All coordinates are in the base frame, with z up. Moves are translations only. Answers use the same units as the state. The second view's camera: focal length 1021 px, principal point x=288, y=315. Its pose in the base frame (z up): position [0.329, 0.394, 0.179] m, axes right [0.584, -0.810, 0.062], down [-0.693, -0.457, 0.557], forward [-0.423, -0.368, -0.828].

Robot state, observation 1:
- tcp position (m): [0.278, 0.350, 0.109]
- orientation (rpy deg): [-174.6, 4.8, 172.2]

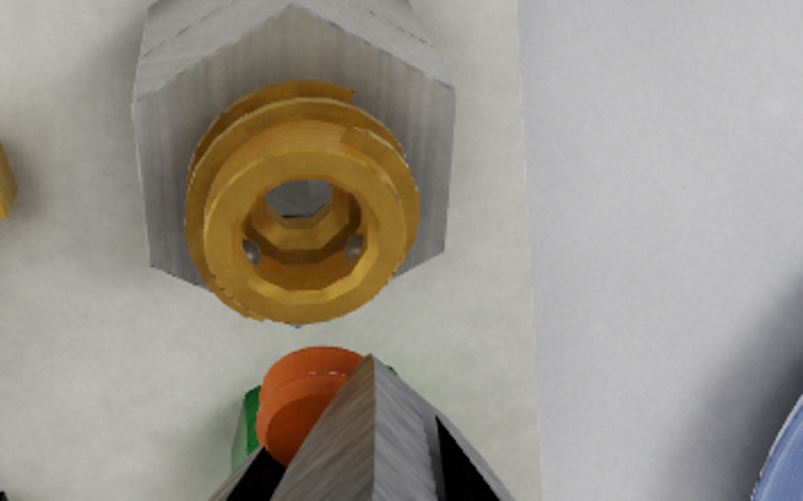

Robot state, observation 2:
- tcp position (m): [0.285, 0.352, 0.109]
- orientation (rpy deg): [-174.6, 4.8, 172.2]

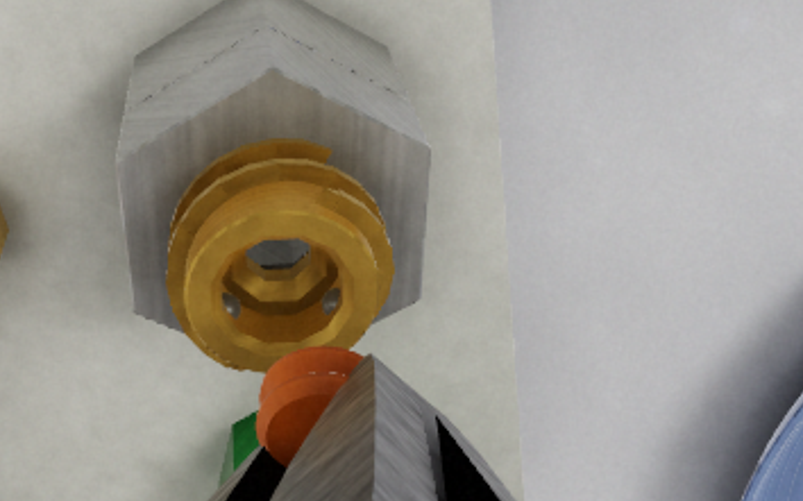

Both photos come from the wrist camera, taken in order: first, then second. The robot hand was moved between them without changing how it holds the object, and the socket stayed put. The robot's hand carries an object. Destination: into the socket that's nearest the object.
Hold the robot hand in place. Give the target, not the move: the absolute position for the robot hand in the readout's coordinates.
[0.285, 0.352, 0.109]

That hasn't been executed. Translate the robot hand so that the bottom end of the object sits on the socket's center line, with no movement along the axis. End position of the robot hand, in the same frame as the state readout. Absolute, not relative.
[0.285, 0.356, 0.109]

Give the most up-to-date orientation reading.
[-174.6, 4.8, 172.2]

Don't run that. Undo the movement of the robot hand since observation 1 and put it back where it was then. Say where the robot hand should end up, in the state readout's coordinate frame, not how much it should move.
[0.278, 0.350, 0.109]
